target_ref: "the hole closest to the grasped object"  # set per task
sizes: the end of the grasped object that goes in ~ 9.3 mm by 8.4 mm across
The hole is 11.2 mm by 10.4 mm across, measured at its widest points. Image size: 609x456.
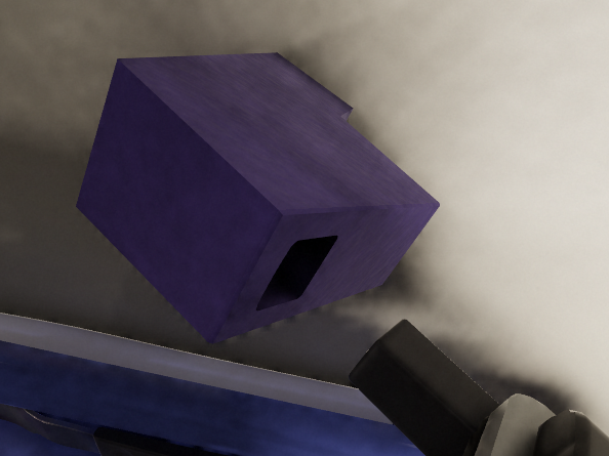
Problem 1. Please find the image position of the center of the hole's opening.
x=297, y=272
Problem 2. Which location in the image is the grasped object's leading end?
x=375, y=347
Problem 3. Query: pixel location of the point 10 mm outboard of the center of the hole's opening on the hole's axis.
x=352, y=325
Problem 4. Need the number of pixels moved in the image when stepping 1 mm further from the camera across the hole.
3.0
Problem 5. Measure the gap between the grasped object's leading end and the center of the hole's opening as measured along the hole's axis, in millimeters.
13.0
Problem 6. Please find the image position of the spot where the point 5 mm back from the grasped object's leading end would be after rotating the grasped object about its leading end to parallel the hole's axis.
x=401, y=372
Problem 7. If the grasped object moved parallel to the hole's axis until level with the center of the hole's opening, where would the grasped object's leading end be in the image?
x=307, y=282
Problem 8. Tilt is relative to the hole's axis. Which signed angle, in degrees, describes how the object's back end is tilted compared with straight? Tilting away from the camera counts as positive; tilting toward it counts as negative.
+4.6°
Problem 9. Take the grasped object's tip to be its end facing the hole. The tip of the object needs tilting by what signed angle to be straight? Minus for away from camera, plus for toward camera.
-4.6°
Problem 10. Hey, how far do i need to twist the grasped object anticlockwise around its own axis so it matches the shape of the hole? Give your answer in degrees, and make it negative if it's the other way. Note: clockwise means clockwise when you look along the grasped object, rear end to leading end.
-9.1
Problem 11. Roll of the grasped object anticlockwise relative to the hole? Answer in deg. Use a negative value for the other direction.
9.1
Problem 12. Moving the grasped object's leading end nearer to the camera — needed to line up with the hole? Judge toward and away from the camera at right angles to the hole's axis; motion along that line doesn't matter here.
Yes
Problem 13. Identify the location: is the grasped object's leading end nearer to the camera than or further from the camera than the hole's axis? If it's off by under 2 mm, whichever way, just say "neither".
Further
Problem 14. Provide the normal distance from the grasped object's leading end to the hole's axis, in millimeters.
5.4
